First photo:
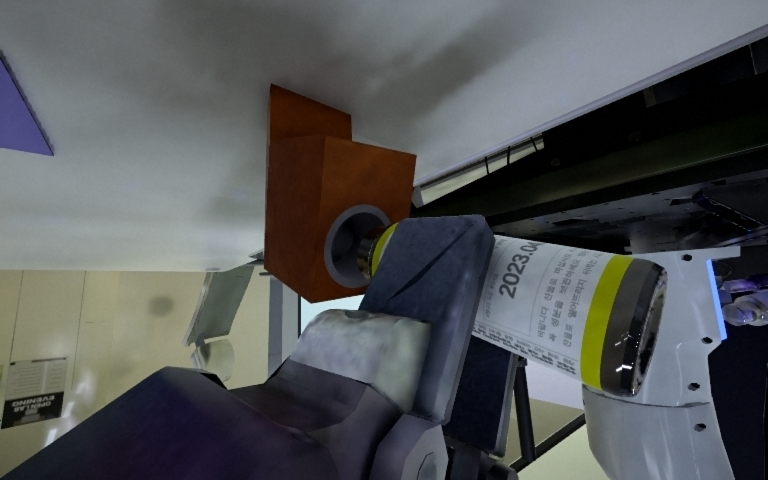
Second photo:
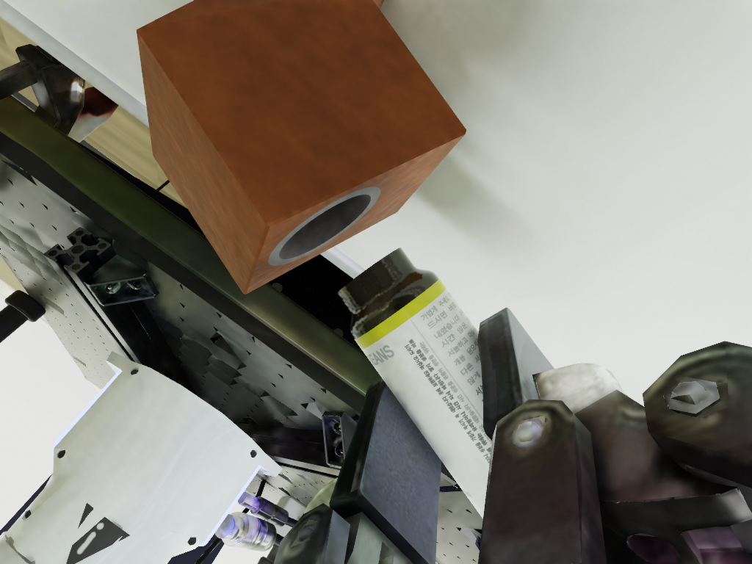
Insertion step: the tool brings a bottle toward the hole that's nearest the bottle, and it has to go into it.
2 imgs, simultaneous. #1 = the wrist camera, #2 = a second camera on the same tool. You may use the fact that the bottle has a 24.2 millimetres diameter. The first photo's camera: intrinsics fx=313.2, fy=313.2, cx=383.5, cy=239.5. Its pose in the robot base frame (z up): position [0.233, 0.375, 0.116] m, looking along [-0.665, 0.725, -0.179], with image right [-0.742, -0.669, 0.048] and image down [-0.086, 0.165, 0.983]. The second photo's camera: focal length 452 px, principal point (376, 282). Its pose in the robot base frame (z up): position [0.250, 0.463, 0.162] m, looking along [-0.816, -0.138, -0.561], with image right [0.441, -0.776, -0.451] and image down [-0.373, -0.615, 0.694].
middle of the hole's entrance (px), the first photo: (361, 247)
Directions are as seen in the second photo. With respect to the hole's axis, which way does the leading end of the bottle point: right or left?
left
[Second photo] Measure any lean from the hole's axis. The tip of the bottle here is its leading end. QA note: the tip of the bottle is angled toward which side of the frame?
Left
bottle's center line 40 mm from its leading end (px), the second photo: (471, 411)
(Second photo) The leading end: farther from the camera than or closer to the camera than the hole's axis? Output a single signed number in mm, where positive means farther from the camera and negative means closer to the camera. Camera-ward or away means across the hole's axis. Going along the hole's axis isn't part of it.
-2.8
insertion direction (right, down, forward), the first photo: [-0.64, -0.20, 0.74]
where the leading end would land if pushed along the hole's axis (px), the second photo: (334, 219)
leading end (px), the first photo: (379, 253)
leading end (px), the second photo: (369, 270)
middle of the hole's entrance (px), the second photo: (325, 228)
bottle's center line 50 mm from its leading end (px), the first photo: (531, 297)
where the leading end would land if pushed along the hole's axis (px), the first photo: (353, 244)
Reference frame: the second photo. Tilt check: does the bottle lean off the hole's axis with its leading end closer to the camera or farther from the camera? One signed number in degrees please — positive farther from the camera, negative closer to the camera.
-2
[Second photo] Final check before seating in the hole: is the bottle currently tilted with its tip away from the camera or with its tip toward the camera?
It is tilted with its tip 2° toward the camera.
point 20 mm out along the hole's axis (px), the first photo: (397, 260)
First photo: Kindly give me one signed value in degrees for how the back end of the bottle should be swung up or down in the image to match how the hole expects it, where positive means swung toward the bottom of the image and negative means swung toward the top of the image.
+3°
